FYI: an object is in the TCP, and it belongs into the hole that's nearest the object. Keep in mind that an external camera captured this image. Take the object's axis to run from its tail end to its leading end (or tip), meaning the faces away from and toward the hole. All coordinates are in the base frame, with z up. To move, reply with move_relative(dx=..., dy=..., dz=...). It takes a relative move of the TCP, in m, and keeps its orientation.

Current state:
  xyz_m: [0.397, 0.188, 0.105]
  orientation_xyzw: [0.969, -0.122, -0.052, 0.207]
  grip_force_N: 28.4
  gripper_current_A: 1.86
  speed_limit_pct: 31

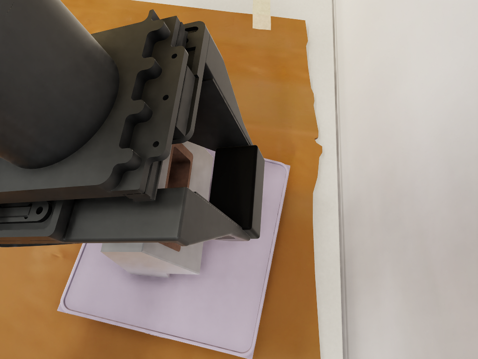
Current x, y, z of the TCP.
[0.397, 0.188, 0.105]

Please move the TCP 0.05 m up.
move_relative(dx=0.000, dy=0.000, dz=0.050)

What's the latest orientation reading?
[0.969, -0.122, -0.052, 0.207]
